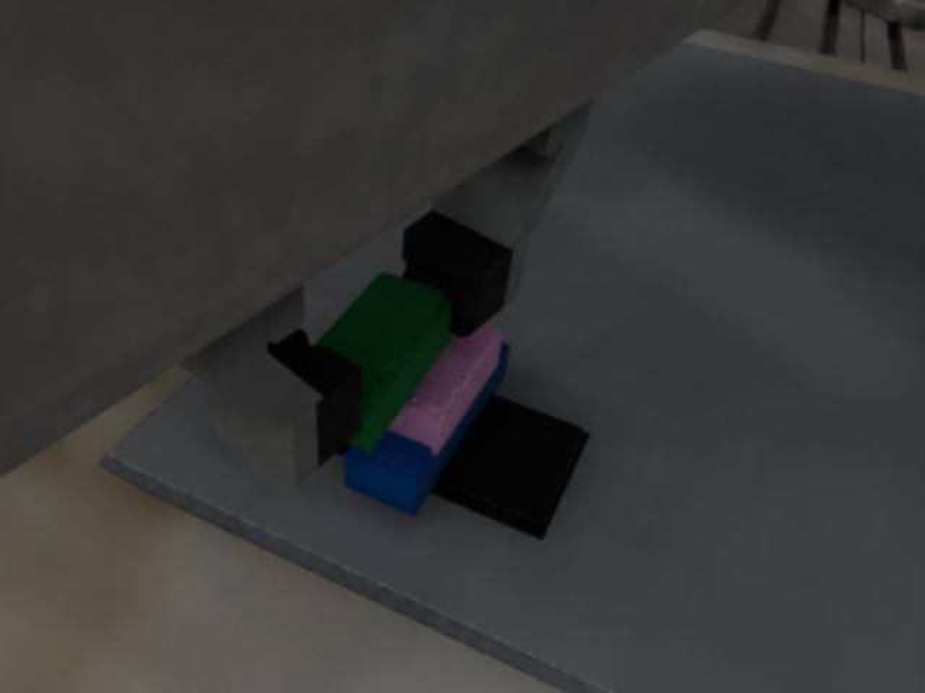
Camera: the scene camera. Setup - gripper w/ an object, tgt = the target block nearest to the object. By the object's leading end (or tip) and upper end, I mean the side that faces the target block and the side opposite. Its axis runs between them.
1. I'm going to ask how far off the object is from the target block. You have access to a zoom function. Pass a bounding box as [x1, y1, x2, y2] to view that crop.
[0, 140, 540, 680]
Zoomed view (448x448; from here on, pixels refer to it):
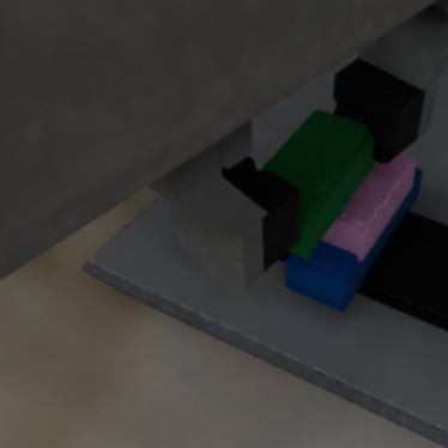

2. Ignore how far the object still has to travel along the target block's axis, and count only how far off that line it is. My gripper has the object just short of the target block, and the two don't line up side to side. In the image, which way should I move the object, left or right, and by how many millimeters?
Right, 11.9 mm

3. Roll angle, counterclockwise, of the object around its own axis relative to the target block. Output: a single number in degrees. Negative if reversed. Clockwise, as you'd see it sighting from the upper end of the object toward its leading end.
1

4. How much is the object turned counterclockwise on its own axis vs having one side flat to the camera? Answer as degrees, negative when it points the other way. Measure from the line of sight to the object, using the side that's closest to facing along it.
-30

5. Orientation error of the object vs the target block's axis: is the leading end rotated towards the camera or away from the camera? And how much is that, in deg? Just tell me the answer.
Away, 3 degrees

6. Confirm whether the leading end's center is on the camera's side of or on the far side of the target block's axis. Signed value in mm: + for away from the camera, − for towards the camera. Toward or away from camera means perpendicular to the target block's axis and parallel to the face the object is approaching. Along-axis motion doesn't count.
-15.6

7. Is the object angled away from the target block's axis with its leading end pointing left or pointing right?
Right

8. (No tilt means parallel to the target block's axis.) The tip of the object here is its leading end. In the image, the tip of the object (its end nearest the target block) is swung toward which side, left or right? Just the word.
right

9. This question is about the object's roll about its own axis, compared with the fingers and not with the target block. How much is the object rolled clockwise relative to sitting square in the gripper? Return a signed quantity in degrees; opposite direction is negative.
-12
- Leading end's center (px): (311, 195)
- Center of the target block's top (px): (364, 176)
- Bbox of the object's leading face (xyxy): [238, 142, 375, 259]
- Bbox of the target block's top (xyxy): [308, 136, 413, 223]
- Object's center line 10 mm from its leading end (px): (311, 161)
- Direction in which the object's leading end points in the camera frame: [-0.07, 0.74, 0.67]
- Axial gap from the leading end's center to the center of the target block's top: 6.6 mm
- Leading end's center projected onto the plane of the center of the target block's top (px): (310, 217)
